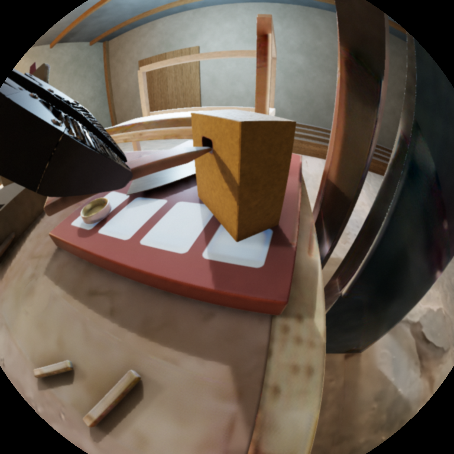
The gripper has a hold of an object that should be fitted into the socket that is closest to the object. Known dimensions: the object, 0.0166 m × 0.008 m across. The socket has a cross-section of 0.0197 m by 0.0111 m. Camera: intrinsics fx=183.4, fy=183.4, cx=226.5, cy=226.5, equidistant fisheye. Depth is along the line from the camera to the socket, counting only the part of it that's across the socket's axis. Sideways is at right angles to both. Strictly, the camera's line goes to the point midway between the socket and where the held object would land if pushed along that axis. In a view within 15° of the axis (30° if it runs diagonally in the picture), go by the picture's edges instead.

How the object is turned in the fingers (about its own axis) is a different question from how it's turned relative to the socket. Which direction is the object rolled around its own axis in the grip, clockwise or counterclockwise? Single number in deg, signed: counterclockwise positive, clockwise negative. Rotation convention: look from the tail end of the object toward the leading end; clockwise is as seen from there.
4
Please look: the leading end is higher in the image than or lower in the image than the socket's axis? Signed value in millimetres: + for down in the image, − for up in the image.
3.5
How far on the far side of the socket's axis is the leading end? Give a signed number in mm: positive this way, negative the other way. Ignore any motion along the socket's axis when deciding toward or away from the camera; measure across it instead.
-8.2
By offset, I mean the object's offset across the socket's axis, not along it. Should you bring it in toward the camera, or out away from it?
Out away from it
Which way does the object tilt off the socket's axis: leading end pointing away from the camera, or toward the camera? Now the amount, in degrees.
5° away
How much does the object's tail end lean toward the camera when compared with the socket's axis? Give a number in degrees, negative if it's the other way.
5
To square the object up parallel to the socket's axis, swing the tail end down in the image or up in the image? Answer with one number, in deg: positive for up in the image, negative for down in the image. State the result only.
1
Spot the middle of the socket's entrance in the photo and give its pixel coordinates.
[207, 144]
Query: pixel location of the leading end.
[211, 148]
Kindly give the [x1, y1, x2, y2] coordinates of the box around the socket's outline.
[202, 136, 212, 153]
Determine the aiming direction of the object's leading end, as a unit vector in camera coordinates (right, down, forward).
[0.83, -0.37, 0.42]
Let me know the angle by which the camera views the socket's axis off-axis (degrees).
68
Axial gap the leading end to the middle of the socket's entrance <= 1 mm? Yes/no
yes
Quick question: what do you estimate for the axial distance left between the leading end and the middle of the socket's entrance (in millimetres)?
0.6
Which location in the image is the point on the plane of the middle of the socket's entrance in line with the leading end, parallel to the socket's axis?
[212, 148]
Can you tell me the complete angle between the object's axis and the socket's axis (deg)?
5
